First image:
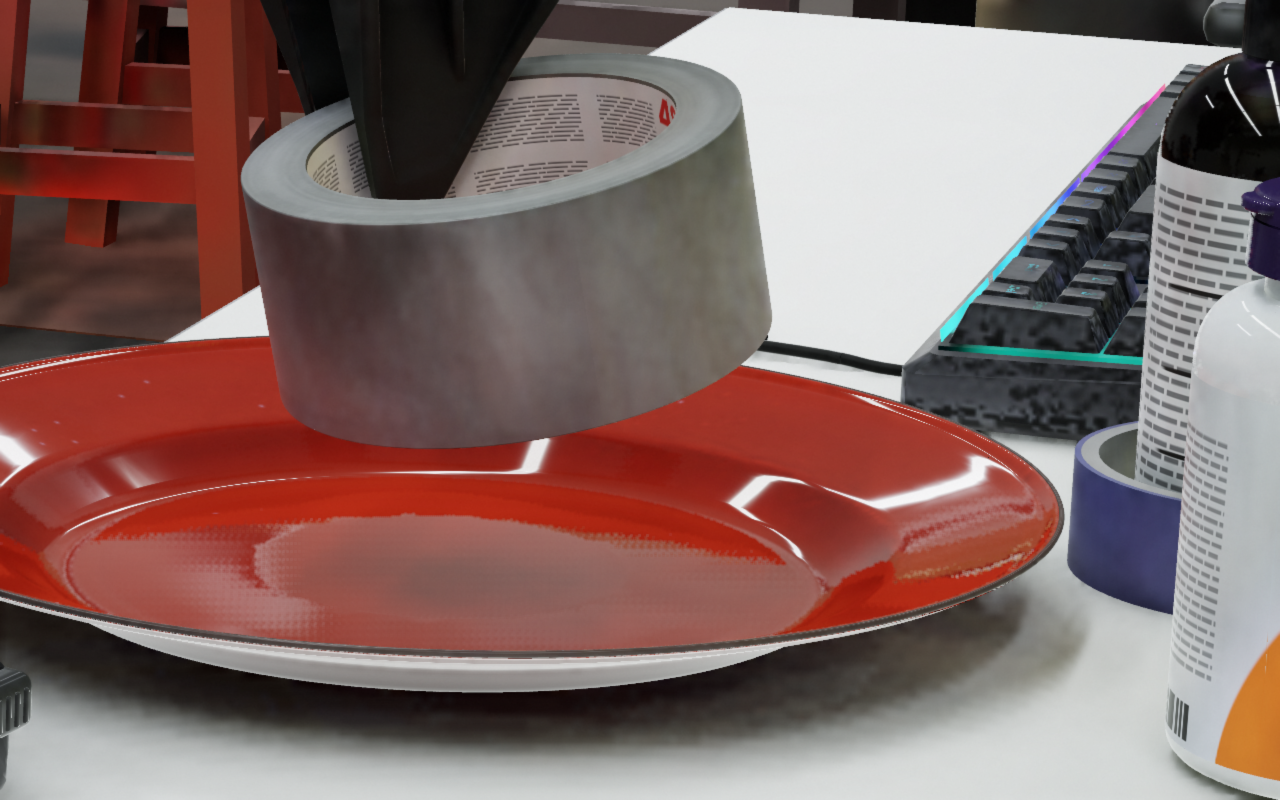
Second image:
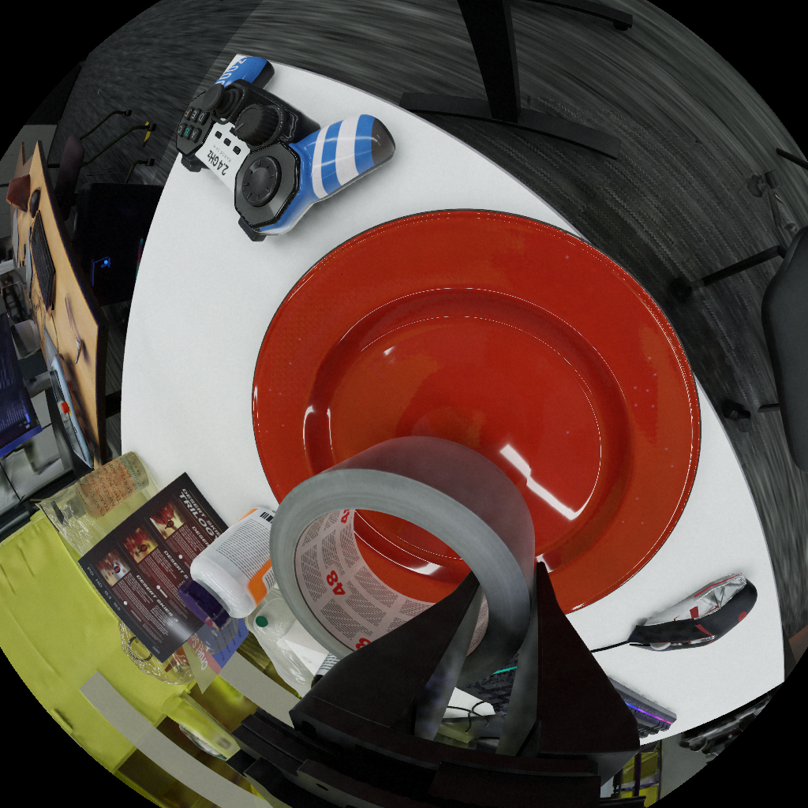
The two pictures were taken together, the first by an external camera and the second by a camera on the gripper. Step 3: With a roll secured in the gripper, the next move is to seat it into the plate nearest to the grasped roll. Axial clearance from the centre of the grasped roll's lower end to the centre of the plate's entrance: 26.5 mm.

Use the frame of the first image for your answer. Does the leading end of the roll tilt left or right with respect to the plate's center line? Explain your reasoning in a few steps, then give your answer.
Leading end at x=525, y=350
30 mm back along its center line: x=503, y=215
If it were straight, that would be at x=531, y=208
The difference has a component of 28.2 px left
At about 4.86 px/mm, that's 28.2 / 4.86 = 5.8 mm
Its back end leans asin(5.8 / 30) = 11° that way, so its leading end points right
Answer: right
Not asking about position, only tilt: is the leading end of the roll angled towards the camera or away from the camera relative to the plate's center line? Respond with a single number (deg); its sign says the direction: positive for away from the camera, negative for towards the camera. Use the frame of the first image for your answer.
8
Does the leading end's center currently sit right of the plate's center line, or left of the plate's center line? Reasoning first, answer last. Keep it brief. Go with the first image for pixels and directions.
Leading end at x=525, y=350, plate at x=444, y=472
Gap along the axis ≈ 26.5 mm
Pushed straight in, it lands at x=521, y=473
Its miss has a component of 77.0 px right
Scale that way ≈ 4.79 px/mm
Offset = 77.0 / 4.79 = 16.1 mm
Answer: right
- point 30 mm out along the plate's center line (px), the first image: x=449, y=332
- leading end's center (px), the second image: x=423, y=542
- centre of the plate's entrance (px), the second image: x=450, y=488
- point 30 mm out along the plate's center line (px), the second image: x=435, y=526
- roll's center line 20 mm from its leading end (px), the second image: x=409, y=564
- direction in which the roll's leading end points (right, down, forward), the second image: [0.36, -0.11, 0.92]
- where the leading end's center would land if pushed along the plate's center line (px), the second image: x=438, y=508
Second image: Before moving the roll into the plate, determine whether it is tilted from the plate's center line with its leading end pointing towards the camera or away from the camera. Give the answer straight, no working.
away
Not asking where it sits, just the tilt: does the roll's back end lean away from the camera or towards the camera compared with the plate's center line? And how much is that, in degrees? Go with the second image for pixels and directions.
12 degrees towards
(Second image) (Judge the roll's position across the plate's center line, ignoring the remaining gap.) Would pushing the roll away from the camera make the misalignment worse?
Yes
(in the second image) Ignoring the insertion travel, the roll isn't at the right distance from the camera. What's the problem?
It's too far from the camera.
